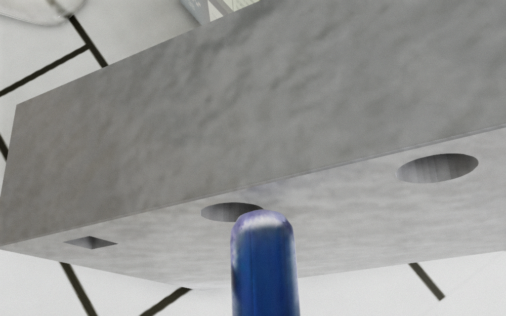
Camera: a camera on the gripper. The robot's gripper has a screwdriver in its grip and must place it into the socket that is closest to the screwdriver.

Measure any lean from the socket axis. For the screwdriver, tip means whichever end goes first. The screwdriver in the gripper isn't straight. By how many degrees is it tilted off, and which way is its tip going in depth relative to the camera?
4°, tip away from the camera
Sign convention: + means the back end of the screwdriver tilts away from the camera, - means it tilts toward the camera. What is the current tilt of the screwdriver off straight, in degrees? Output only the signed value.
-4
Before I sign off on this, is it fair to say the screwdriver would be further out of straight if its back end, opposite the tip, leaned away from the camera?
No
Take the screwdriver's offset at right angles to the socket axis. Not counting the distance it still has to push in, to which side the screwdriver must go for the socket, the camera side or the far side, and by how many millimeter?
To the far side, 9.6 mm.
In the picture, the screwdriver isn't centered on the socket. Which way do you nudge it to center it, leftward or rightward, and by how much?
Leftward, 6.9 mm
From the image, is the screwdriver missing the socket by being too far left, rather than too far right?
No
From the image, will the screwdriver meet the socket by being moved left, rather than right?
Yes
